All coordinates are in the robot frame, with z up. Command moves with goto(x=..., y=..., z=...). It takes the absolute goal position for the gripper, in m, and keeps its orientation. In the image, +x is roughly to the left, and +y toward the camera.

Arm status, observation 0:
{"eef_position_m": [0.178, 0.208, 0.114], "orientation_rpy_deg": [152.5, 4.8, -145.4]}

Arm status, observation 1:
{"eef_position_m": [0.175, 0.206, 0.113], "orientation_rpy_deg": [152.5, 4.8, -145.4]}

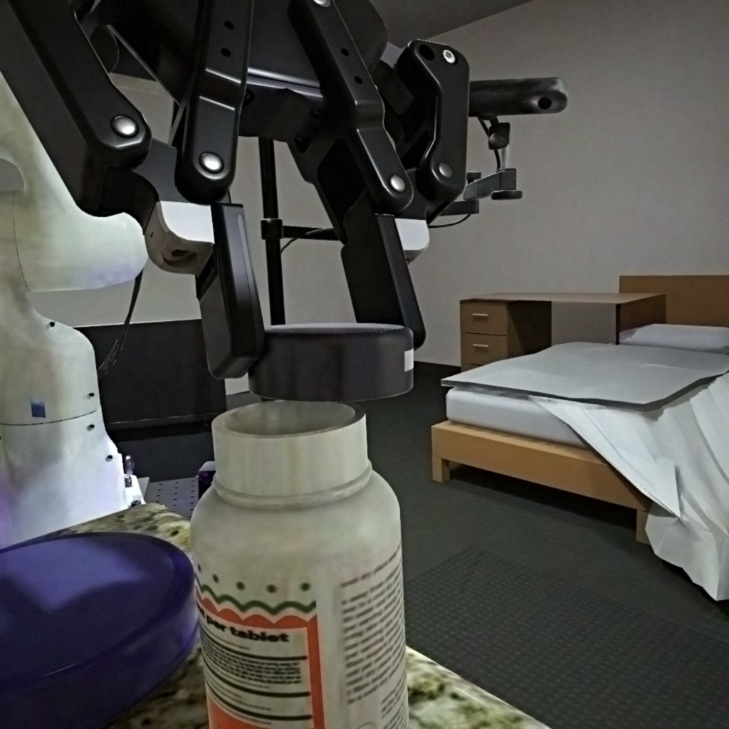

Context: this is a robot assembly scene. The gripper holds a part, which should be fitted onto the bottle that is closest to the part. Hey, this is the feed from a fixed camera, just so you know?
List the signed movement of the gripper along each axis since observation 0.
[-0.003, -0.002, -0.001]

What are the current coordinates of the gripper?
[0.175, 0.206, 0.113]
